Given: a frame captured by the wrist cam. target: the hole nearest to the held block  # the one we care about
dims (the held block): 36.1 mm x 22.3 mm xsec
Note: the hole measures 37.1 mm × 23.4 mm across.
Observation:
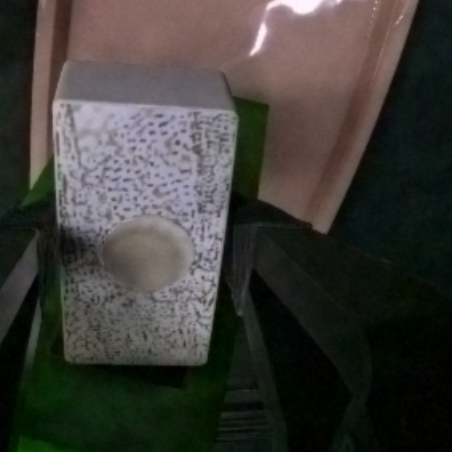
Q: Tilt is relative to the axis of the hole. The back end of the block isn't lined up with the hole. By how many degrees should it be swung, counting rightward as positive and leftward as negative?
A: +6°

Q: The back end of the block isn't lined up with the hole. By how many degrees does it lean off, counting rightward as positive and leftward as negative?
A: -6°

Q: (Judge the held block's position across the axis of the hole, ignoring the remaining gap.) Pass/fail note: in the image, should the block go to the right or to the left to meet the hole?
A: To the left

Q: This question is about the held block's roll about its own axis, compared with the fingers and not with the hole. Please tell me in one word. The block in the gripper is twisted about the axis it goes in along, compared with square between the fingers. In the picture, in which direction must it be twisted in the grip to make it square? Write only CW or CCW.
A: CCW

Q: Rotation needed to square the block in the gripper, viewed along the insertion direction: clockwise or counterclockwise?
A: Counterclockwise

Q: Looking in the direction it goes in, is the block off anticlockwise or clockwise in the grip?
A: clockwise

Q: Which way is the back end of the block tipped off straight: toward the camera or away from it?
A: The back end is tipped away from the camera.

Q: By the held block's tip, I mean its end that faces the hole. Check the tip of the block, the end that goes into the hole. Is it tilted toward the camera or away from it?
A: Toward the camera

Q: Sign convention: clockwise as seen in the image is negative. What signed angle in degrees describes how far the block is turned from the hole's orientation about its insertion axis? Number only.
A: 13
